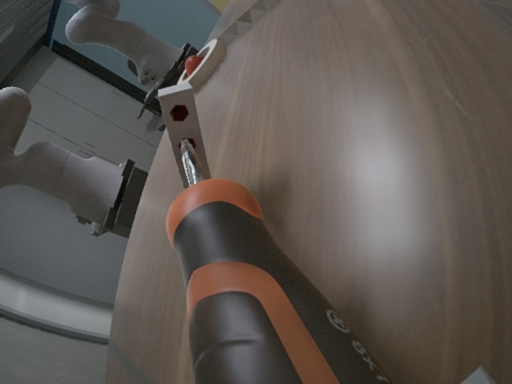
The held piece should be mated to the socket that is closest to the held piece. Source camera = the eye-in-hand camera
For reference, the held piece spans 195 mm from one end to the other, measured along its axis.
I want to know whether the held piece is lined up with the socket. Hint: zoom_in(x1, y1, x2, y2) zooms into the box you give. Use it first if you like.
zoom_in(140, 100, 240, 200)
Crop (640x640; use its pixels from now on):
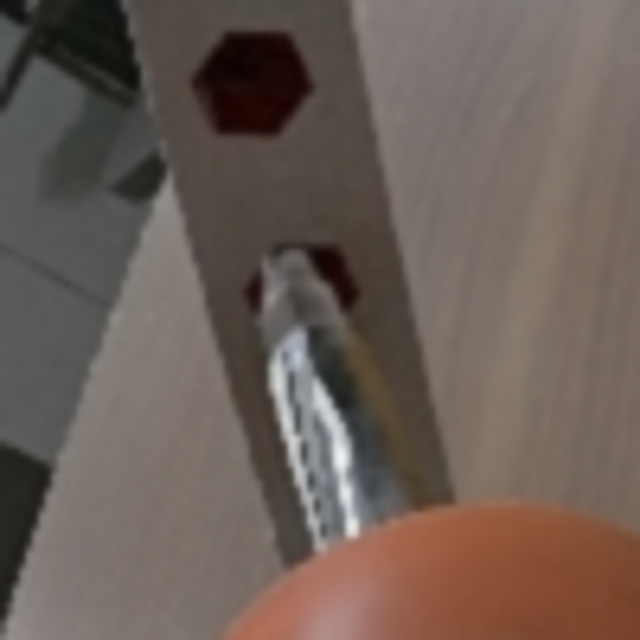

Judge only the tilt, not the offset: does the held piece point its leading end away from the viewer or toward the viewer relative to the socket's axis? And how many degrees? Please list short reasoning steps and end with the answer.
If it were straight, the held piece would be seen about 23° from end-on
It's seen about 22° from end-on
Its back end leans 23 - 22 = 1° toward the viewer, so its leading end points away from the viewer
=> 1 deg away

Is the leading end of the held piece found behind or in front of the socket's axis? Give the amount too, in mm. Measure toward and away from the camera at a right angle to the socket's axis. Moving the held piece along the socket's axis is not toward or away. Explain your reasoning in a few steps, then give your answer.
Leading end at (282, 261), socket at (302, 293)
Gap along the axis ≈ 3.7 mm
Pushed straight in, it lands at (278, 247)
Its miss has a component of 51.3 px toward the viewer
Scale that way ≈ 9.53 px/mm
Offset = 51.3 / 9.53 = 5.4 mm
=> 5.4 mm in front

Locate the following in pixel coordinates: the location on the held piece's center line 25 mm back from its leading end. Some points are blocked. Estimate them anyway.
(321, 373)

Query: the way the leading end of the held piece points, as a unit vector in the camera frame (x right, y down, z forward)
[-0.37, -0.53, 0.76]

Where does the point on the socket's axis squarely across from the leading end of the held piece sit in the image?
(307, 308)

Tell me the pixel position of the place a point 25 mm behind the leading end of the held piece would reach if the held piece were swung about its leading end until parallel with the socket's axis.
(320, 380)
